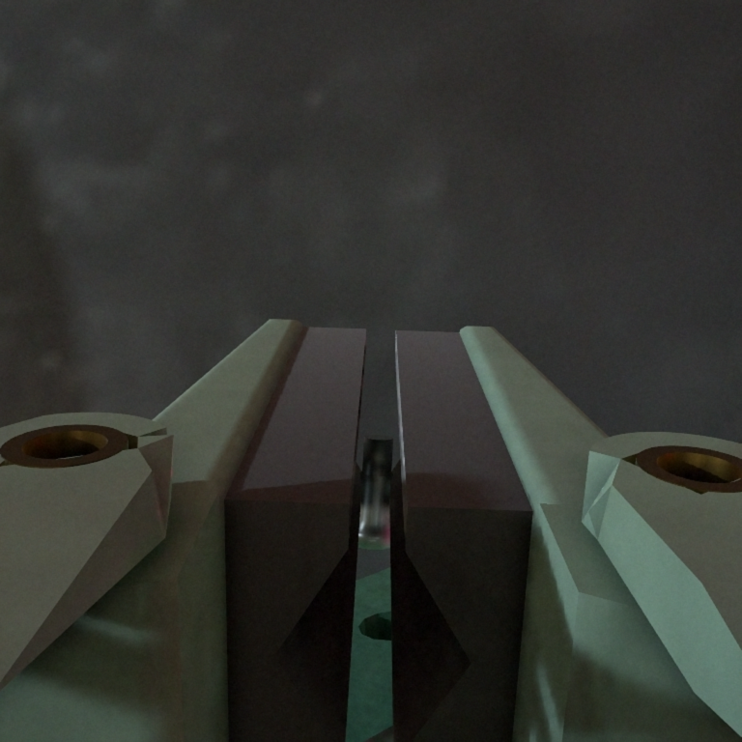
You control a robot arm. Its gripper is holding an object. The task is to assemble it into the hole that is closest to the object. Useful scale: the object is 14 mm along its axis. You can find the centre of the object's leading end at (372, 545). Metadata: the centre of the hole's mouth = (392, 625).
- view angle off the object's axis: 73°
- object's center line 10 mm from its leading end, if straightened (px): (366, 466)
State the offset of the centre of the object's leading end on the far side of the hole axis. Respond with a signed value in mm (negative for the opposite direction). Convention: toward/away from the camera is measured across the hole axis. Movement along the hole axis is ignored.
+1.6
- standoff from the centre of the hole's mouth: 9.8 mm
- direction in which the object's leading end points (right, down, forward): [-0.05, 0.99, 0.09]
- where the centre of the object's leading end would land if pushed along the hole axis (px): (378, 620)
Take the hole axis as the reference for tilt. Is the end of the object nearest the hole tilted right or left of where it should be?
left
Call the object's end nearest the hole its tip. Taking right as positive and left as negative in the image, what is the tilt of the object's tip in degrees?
-7°
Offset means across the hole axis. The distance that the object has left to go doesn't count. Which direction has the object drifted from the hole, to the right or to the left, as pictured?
It has drifted to the left.
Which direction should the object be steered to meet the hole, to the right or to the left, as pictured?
It should be steered to the right.
